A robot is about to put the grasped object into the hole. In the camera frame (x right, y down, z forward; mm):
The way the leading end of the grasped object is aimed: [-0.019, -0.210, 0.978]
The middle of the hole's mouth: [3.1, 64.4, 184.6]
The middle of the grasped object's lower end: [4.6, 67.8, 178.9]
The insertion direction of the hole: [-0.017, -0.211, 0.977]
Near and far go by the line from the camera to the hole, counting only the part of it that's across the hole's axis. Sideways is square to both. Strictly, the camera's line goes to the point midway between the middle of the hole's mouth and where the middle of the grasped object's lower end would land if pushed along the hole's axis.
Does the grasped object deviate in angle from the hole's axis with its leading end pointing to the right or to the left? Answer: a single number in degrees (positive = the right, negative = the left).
0
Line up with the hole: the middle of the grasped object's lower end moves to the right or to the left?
left
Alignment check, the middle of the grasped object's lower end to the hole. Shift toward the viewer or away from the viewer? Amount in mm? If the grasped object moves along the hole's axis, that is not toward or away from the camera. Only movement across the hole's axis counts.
2 mm toward
